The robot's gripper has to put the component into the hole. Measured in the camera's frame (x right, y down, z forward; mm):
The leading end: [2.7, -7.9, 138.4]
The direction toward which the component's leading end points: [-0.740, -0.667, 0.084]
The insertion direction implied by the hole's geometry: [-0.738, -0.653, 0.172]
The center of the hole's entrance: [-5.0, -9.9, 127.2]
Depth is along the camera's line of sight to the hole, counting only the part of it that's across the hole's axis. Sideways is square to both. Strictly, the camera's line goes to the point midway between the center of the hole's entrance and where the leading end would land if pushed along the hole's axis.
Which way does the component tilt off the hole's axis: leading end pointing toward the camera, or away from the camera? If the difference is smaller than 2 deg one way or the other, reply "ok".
Toward

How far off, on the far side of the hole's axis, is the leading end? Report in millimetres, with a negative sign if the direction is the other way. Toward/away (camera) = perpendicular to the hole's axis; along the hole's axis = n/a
12

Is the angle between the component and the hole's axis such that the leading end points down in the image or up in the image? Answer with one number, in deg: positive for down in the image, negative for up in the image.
-1

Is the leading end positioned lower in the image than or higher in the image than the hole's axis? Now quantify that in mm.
Higher, 3 mm
